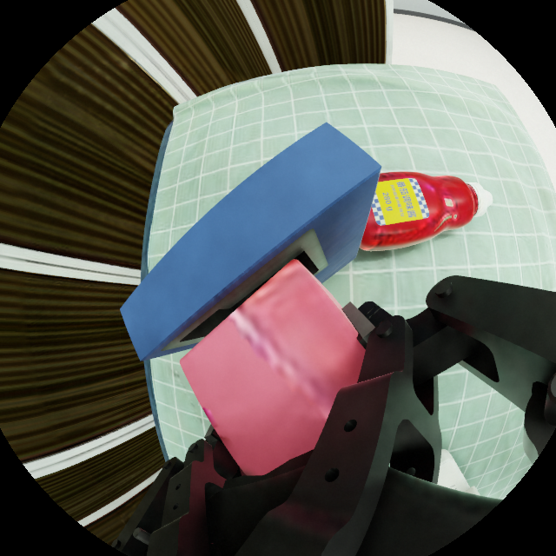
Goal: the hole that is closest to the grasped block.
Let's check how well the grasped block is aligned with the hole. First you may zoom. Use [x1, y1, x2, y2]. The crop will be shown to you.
[60, 220, 360, 520]
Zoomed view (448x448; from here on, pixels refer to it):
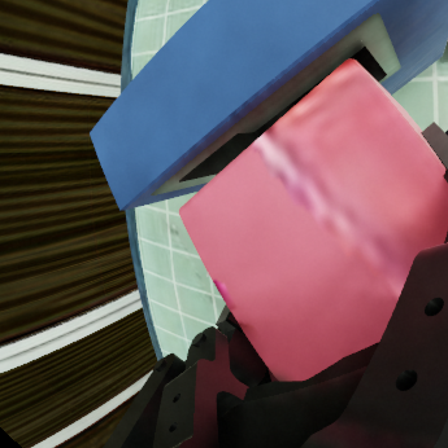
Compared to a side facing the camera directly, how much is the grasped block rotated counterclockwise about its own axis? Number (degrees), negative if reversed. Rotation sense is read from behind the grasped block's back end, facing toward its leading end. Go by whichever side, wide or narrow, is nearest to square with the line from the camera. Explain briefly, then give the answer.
Across its leading end, its midline runs from (241, 203) to (382, 86)
Square to the camera, that would run from (224, 203) to (385, 97)
So it's rolled about 20° counterclockwise
So: +20
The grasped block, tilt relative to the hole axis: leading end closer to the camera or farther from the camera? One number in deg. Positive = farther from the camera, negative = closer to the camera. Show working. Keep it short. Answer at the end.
If it were straight, the grasped block would be seen about 83° from end-on
It's seen about 72° from end-on
Its back end leans 83 - 72 = 11° closer to the camera, so its leading end points farther from the camera
So: +11
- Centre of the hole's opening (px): (300, 120)
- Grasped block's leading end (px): (306, 151)
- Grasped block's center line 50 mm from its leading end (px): (387, 268)
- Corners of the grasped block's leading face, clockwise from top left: (174, 209), (349, 53), (400, 105), (285, 198)
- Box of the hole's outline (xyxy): [176, 37, 387, 182]
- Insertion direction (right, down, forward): [-0.56, -0.79, 0.25]
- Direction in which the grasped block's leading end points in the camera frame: [-0.55, -0.72, 0.42]
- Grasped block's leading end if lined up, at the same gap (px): (316, 145)
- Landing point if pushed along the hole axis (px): (288, 125)
